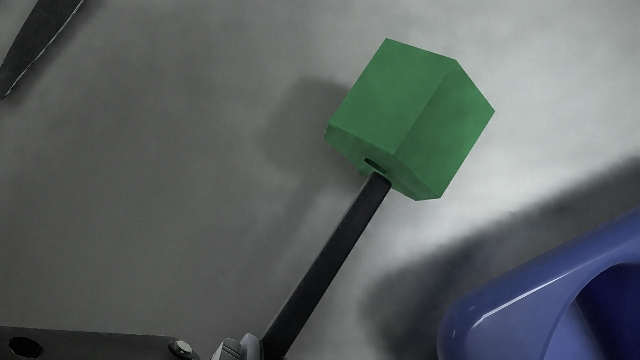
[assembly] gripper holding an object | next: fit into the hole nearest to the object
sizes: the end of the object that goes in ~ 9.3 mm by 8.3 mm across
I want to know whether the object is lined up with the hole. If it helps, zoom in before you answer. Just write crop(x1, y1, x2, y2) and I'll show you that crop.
crop(310, 120, 440, 250)
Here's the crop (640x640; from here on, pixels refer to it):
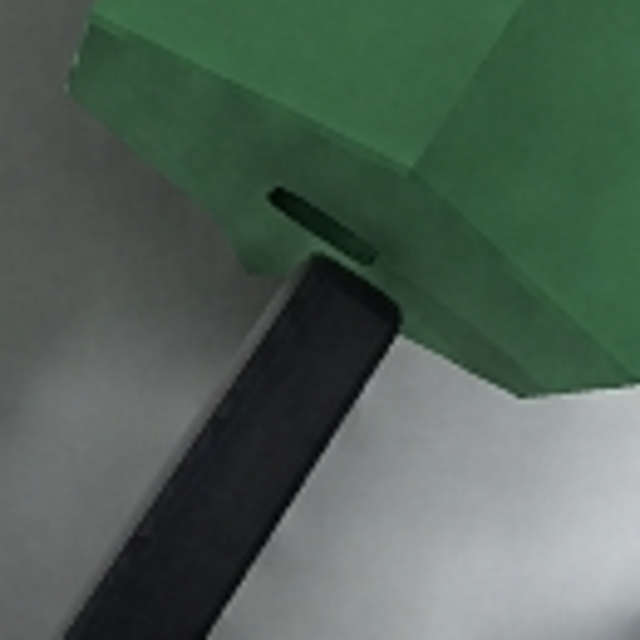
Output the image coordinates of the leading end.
(360, 277)
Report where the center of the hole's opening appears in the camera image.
(323, 227)
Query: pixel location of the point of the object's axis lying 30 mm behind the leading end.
(150, 597)
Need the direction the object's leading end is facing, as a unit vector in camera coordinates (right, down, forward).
[0.55, -0.83, 0.06]
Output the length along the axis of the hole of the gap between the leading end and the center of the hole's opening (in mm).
2.2 mm
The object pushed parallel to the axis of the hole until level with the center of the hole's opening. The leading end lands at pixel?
(375, 254)
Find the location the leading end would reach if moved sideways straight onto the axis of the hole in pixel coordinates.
(309, 249)
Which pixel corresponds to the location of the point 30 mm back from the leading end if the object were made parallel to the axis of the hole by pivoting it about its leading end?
(150, 597)
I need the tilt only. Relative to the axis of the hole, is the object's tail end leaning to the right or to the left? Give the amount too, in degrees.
0°
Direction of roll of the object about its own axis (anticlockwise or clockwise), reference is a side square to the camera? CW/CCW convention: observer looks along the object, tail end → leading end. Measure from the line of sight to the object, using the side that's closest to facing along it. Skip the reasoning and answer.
Clockwise
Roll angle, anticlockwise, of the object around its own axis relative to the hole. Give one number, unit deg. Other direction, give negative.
-6
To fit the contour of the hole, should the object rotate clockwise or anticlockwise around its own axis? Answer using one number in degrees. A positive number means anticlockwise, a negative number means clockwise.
6
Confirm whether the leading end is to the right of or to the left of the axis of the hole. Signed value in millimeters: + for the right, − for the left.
4.6
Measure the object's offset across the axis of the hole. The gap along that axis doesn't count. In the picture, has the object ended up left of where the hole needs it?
No
